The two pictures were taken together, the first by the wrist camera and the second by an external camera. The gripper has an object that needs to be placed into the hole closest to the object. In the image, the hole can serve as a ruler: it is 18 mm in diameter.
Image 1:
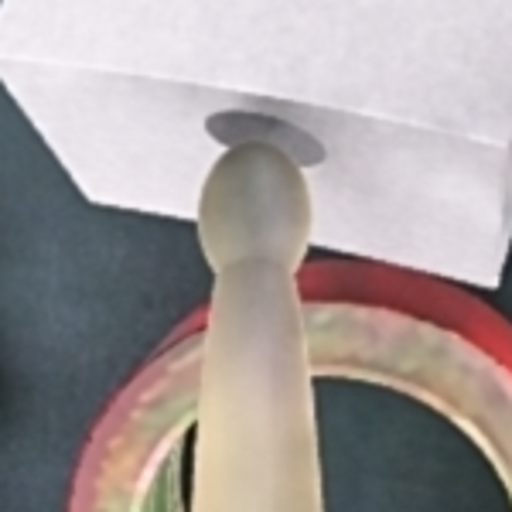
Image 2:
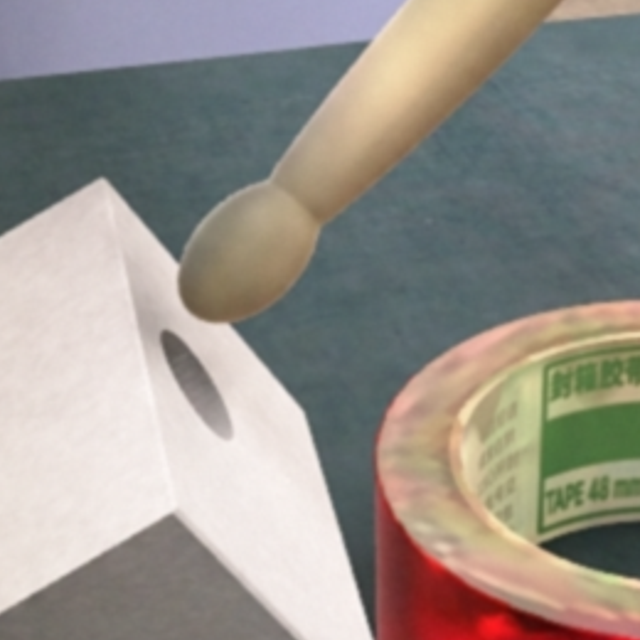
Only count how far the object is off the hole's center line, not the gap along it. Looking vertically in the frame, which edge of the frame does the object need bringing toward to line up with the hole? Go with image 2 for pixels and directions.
The bottom edge
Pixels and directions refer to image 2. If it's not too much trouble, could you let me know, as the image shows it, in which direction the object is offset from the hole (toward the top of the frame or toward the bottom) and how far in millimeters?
Toward the top of the frame, 9 mm
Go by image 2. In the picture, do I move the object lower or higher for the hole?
Move it lower in the picture.
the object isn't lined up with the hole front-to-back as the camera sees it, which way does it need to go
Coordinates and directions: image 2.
back, away from the camera
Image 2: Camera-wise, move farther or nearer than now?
Farther
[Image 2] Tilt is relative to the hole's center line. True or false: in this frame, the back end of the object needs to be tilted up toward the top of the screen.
False
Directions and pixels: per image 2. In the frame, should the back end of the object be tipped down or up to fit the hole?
down
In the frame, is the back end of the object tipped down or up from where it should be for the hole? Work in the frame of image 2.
up
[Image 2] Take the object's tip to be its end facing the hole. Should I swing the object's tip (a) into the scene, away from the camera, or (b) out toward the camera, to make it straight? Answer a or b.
a
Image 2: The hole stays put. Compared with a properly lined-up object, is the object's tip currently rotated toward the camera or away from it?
The tip is rotated 10° toward the camera.
